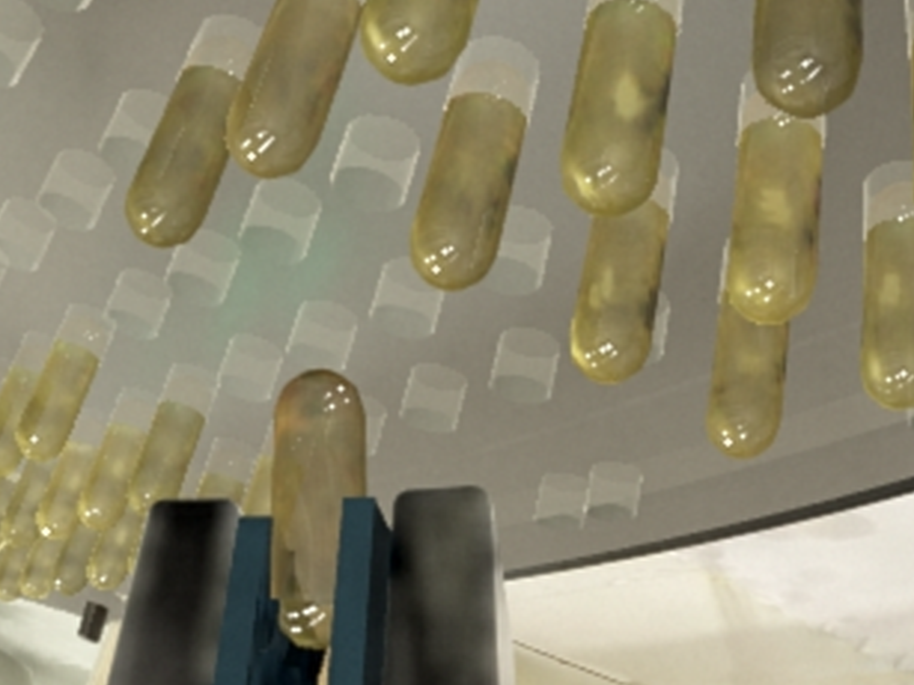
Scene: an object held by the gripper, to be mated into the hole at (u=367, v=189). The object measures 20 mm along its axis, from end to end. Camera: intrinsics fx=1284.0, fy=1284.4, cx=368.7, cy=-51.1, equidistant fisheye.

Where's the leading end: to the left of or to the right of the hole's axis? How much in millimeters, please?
right, 0.8 mm
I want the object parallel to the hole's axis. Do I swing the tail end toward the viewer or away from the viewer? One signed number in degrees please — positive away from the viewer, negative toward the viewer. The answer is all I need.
3
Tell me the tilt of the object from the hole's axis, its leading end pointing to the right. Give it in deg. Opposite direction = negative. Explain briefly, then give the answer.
Leading end at (319, 372)
10 mm back along its center line: (319, 508)
If it were straight, that would be at (277, 503)
The difference has a component of 41.3 px to the right
At about 15.56 px/mm, that's 41.3 / 15.56 = 2.7 mm
Its tail end leans asin(2.7 / 10) = 16° that way, so its leading end points to the left
Final answer: -16
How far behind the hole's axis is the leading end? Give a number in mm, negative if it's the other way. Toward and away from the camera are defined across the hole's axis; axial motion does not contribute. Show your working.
Leading end at (319, 372), hole at (367, 189)
Gap along the axis ≈ 21.0 mm
Pushed straight in, it lands at (394, 136)
Its miss has a component of 58.8 px toward the viewer
Scale that way ≈ 7.02 px/mm
Offset = 58.8 / 7.02 = 8.4 mm
Final answer: -8.4
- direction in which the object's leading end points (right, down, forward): [-0.02, -0.71, 0.71]
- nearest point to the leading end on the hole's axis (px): (295, 413)
